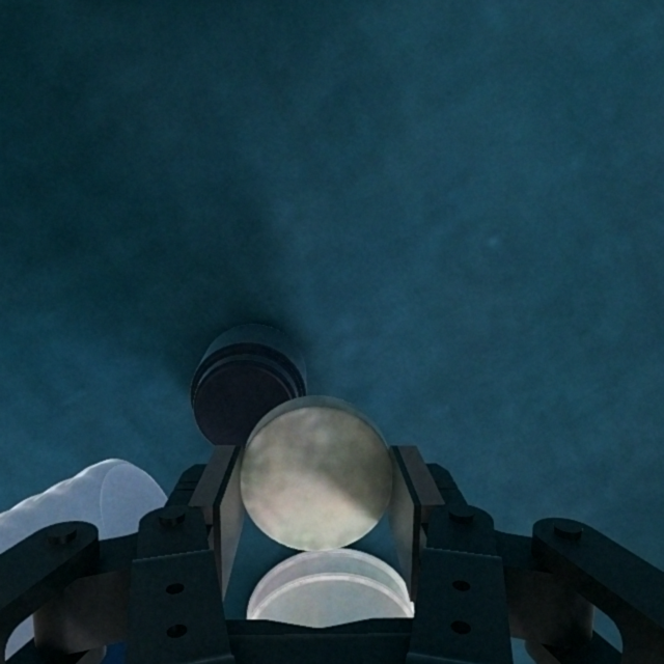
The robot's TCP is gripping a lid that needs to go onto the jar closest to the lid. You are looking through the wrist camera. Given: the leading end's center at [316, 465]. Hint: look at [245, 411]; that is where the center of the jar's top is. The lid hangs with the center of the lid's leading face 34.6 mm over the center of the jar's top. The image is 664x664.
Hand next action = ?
Tilt the lid's tail end 7° away from the camera, pivoting on its leading end. Move the lid 23.0 mm left and 3.0 mm away from the camera. Then slide it straight on.
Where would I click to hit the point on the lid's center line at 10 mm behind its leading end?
[316, 480]
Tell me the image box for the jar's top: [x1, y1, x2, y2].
[193, 363, 296, 457]
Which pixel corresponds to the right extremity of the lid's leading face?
[388, 472]
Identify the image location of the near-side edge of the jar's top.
[249, 362]
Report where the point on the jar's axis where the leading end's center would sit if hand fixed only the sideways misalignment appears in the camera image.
[231, 466]
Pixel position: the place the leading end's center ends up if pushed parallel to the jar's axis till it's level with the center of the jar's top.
[315, 410]
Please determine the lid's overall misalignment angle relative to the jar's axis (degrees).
7°
